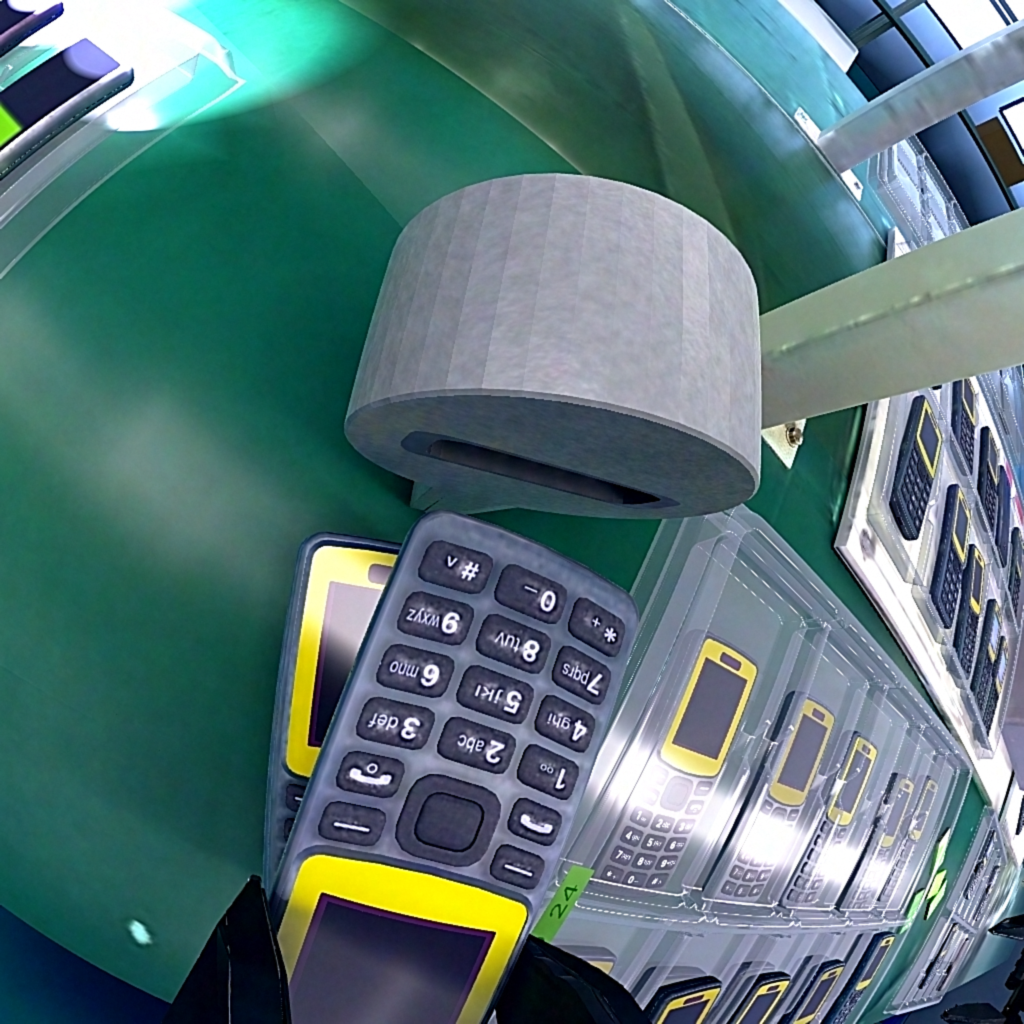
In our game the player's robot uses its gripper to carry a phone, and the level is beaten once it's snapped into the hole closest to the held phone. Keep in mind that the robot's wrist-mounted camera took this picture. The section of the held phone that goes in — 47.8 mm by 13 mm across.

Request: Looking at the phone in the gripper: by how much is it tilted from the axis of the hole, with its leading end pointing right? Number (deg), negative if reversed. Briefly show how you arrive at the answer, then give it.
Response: Leading end at (538, 548)
50 mm back along its center line: (447, 797)
If it were straight, that would be at (499, 796)
The difference has a component of 49.2 px left
At about 5.35 px/mm, that's 49.2 / 5.35 = 9.2 mm
Its rear end leans asin(9.2 / 50) = 11° that way, so its leading end points right
Answer: 11
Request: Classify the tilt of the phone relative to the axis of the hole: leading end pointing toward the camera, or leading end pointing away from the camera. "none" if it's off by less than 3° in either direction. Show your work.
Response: If it were straight, the phone would be seen about 84° from end-on
It's seen about 73° from end-on
Its rear end leans 84 - 73 = 11° toward the camera, so its leading end points away from the camera
Answer: away
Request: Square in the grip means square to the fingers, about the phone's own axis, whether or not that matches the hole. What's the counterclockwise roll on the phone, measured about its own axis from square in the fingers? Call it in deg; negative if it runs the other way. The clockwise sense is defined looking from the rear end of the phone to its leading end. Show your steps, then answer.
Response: Across its leading end, its midline runs from (453, 508) to (614, 583)
Square in the fingers, that would run from (458, 505) to (606, 584)
So it's rolled about 9° counterclockwise
Answer: 9
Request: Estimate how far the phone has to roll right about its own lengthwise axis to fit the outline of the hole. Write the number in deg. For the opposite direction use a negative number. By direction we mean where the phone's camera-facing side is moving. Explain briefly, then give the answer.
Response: Across its leading end, its midline runs from (453, 508) to (614, 583)
Matched to the hole, that would run from (456, 506) to (609, 584)
So it's rolled about 7° left
Answer: 7
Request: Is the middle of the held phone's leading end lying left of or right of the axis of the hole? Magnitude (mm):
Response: left, 0.1 mm
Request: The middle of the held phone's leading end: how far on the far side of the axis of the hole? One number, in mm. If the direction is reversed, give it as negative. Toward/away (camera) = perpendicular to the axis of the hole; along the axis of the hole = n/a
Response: -0.1
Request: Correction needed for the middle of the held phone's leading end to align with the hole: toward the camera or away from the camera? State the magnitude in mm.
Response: away, 0.1 mm
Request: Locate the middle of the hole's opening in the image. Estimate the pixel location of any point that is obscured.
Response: (548, 476)
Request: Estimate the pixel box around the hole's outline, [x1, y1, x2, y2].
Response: [426, 439, 658, 504]
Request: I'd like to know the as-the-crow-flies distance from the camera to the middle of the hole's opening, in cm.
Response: 10.5 cm
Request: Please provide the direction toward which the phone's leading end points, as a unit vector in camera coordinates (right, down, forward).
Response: [0.33, -0.88, 0.34]
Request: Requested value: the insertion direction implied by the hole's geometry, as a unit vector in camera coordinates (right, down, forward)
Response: [0.15, -0.97, 0.17]
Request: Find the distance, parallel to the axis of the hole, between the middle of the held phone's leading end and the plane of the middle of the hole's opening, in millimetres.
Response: 14.3 mm
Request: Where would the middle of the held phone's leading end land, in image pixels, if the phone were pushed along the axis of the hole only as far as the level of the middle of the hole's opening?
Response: (548, 476)
